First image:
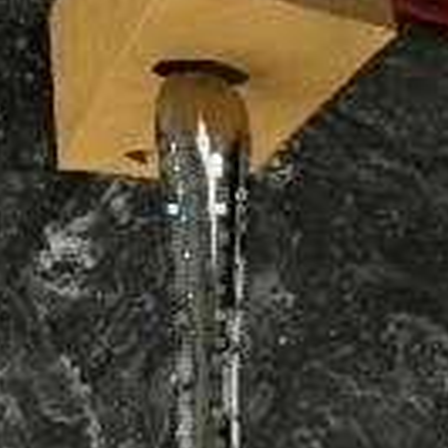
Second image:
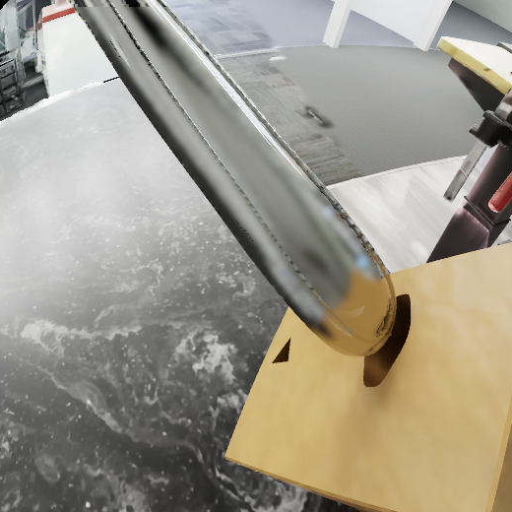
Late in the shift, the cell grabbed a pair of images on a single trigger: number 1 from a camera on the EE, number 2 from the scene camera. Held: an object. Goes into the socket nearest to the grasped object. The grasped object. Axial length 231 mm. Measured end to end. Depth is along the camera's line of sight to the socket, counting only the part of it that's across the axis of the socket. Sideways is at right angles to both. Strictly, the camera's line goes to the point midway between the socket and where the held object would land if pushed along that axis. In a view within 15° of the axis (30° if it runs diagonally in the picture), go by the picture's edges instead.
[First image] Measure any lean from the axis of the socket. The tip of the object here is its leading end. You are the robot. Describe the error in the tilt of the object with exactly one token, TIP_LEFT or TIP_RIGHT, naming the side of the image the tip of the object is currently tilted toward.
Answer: TIP_RIGHT
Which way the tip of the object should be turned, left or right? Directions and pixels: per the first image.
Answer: It should be turned to the left.
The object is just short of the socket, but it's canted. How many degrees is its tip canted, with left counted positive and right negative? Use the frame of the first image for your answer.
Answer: -3°
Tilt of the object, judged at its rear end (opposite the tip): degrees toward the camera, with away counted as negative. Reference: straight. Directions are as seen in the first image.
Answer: 9°
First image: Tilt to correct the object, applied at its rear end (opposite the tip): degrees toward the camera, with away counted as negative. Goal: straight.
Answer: -9°
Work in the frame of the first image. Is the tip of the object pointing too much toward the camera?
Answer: No
